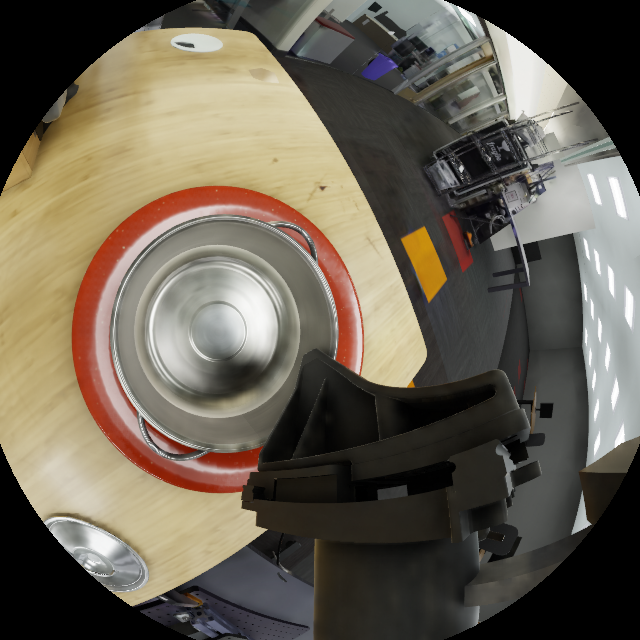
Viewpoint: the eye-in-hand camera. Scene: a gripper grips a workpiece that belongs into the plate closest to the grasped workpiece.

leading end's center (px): (218, 331)
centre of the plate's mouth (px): (241, 340)
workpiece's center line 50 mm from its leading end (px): (233, 335)
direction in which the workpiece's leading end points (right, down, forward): [-0.55, 0.01, 0.84]
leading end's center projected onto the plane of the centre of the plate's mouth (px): (216, 331)

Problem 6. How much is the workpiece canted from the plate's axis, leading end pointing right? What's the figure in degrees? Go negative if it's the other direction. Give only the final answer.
2

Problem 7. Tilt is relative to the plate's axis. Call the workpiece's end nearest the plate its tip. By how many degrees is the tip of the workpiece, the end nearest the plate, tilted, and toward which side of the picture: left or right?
2° to the right

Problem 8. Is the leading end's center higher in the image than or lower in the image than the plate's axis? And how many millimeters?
higher, 5.4 mm

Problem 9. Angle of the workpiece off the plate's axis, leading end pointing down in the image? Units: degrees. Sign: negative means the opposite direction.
-5

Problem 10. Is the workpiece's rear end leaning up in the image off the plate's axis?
no

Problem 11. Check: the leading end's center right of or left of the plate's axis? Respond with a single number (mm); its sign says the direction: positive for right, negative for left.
-18.8

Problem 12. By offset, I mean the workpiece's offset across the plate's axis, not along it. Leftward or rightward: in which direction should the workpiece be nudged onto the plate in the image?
Rightward
